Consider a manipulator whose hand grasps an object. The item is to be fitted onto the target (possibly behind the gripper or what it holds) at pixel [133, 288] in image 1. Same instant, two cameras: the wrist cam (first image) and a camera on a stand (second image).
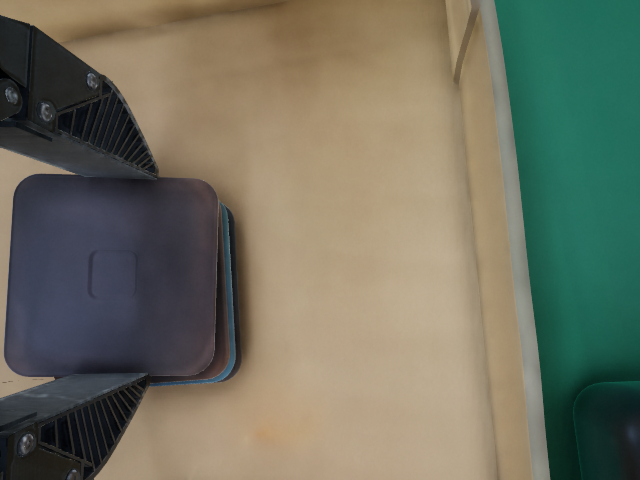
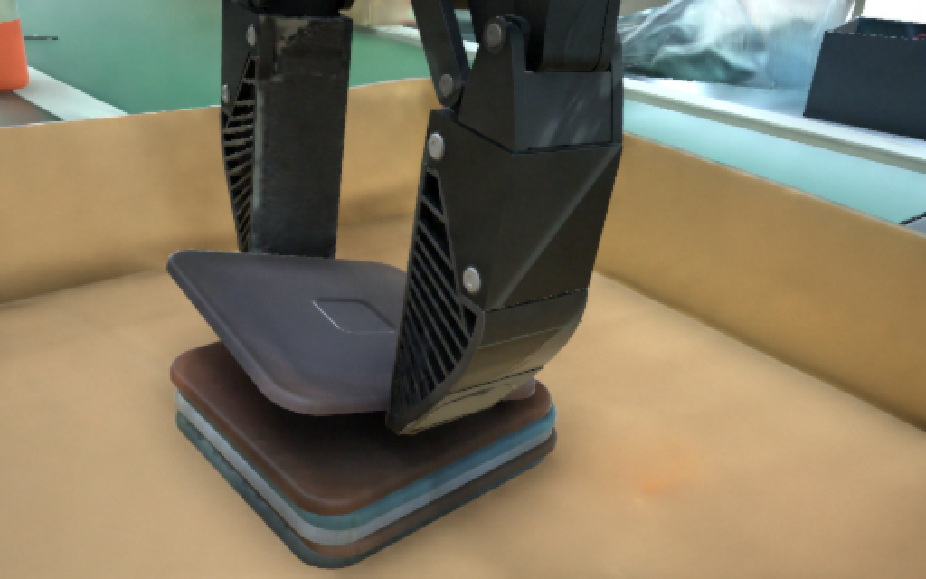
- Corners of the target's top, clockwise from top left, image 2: (155, 356), (387, 287), (567, 392), (319, 513)
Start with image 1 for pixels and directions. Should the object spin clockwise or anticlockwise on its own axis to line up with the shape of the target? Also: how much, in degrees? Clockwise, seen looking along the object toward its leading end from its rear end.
6° anticlockwise
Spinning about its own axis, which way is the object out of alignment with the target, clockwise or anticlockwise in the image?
It's out clockwise.
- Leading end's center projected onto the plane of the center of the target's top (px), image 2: (350, 366)
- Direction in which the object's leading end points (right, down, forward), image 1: [-0.10, 0.08, 0.99]
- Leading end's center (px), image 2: (351, 326)
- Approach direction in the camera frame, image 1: [0.15, 0.14, 0.98]
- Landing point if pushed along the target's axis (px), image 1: (132, 276)
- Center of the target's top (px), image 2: (361, 374)
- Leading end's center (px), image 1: (115, 274)
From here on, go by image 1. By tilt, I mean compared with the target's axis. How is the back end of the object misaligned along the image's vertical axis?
Tilted down
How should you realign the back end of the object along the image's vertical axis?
Tilt it up
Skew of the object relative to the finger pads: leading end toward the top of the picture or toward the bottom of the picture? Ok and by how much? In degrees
Hard to tell from this view: somewhere between 13° up and 15° down. I'd look again from closer, or from another side.
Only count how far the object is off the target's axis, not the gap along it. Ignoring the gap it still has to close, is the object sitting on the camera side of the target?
No
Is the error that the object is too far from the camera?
Yes
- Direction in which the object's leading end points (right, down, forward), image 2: [-0.31, 0.90, 0.31]
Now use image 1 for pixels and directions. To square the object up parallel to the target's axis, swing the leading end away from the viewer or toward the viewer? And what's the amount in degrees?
15° toward
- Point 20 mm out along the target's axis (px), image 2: (363, 304)
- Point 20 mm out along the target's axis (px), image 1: (103, 285)
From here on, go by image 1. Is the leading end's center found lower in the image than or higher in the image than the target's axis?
Higher
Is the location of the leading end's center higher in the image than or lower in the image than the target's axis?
Higher
